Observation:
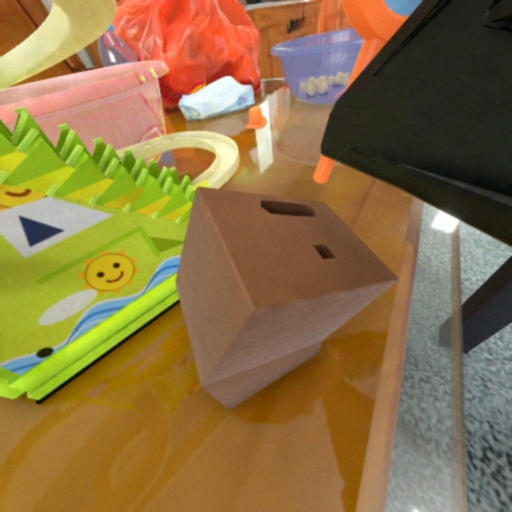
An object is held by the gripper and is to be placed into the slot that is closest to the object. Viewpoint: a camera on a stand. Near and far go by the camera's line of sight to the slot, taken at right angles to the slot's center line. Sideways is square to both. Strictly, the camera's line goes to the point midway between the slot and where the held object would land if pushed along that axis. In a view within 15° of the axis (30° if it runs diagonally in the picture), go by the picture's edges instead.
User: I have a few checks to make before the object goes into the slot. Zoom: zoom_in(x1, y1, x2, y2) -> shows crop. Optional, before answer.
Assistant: zoom_in(200, 0, 480, 280)
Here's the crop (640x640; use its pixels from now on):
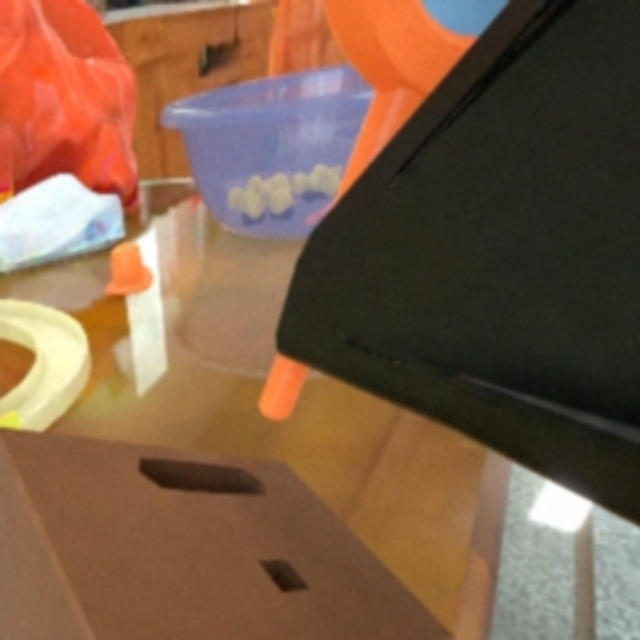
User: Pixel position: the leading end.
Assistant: [270, 418]
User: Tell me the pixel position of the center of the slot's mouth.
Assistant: [206, 477]
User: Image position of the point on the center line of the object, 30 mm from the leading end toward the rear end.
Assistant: [380, 139]
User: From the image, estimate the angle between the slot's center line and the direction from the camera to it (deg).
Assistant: 65.5°
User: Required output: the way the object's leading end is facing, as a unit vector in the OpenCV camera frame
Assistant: [-0.21, 0.77, 0.60]
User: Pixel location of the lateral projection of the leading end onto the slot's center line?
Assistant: [245, 408]
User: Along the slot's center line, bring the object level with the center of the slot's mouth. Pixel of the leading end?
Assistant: [229, 485]
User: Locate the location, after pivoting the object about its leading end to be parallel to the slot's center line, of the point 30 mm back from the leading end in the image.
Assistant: [430, 156]
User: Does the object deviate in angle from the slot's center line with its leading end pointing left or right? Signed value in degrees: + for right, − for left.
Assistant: 10.2
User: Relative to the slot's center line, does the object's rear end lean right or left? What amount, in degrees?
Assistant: Left, 10.2°
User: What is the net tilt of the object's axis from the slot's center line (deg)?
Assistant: 10.2°
